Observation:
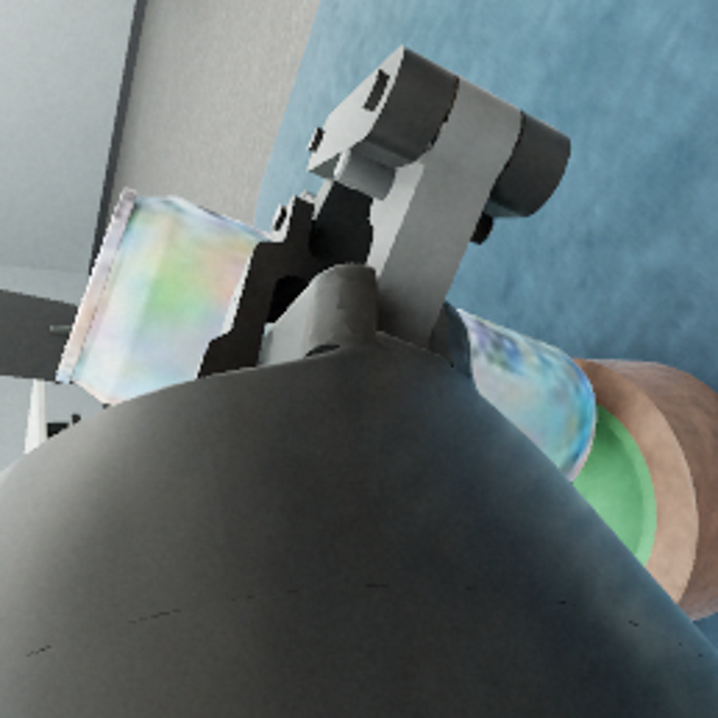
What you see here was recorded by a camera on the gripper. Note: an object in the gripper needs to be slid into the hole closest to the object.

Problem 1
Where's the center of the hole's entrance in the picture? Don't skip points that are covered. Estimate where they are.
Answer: x=564, y=494
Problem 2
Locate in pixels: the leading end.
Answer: x=540, y=428
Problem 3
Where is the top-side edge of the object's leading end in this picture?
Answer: x=545, y=358
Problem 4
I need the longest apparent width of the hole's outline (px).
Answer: 188 px
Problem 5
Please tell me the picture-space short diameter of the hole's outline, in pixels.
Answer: 137 px
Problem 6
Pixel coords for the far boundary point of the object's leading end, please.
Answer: x=492, y=436
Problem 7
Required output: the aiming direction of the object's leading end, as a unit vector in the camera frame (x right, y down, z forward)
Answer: [0.86, 0.31, 0.40]
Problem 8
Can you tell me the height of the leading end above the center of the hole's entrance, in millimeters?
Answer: 8.3 mm
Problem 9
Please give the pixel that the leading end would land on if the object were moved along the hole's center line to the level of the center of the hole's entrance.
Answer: x=556, y=427
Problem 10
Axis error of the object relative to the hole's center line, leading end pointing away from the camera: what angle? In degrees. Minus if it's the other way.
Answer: -3.1
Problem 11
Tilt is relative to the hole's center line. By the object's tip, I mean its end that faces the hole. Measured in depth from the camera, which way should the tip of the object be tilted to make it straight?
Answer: Away from the camera
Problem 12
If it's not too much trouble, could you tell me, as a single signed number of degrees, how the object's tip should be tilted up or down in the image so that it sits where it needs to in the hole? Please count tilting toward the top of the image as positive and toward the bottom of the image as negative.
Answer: +16.0°
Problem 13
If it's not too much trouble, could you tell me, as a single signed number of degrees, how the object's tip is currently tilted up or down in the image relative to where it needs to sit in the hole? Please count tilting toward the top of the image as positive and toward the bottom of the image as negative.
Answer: -16.0°
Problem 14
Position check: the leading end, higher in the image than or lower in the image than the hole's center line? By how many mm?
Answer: Higher, 22.9 mm
